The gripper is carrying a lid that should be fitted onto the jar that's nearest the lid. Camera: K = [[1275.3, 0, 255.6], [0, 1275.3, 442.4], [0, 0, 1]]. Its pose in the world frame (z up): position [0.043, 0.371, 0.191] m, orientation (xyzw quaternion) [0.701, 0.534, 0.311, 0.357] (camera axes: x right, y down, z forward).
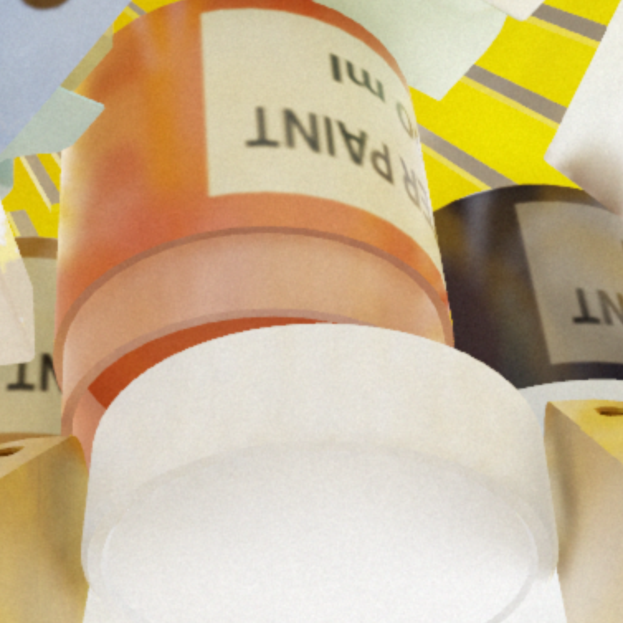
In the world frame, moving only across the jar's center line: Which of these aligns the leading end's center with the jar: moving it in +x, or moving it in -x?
-x
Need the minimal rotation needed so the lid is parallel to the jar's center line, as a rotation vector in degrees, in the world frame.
[-3, 4, 0]
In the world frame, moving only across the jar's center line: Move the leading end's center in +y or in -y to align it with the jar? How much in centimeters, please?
-y, 0.63 cm
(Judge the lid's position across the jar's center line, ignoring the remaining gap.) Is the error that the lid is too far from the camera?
Yes
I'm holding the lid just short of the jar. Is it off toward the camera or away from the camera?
It's off away from the camera.
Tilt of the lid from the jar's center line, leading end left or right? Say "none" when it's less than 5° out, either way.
none
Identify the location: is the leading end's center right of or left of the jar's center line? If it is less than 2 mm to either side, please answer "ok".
Right
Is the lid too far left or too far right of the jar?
right
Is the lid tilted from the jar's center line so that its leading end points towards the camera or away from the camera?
Away
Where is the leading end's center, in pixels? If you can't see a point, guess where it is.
(316, 470)
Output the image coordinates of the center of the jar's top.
(259, 434)
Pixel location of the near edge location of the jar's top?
(245, 308)
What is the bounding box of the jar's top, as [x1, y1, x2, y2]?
[62, 309, 454, 530]
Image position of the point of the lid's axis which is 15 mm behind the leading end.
(318, 577)
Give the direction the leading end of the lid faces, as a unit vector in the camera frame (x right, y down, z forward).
[0.02, -0.81, 0.59]
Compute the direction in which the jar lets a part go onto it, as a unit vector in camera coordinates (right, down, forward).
[-0.05, -0.83, 0.55]
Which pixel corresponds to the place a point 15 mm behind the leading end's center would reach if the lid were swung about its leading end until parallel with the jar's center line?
(326, 580)
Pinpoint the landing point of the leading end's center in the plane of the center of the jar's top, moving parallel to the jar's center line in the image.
(313, 434)
